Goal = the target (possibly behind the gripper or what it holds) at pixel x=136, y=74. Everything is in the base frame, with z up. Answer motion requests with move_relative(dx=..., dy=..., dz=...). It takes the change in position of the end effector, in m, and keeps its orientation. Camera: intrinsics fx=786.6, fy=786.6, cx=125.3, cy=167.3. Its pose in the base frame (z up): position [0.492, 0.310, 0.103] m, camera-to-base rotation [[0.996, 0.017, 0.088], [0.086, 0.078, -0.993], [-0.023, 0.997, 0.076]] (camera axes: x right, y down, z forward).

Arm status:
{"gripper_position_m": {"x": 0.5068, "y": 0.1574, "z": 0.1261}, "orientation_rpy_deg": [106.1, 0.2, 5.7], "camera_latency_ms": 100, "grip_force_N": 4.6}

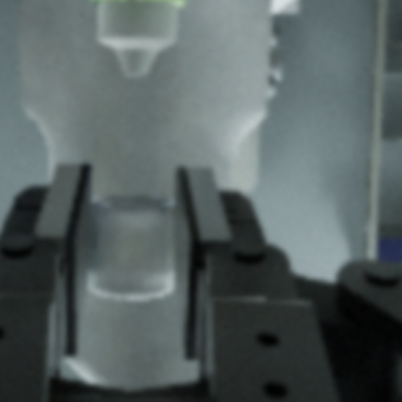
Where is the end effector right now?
{"x": 0.5068, "y": 0.1574, "z": 0.1261}

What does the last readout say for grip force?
4.6 N

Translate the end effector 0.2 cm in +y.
move_relative(dx=0.0000, dy=0.0020, dz=0.0000)
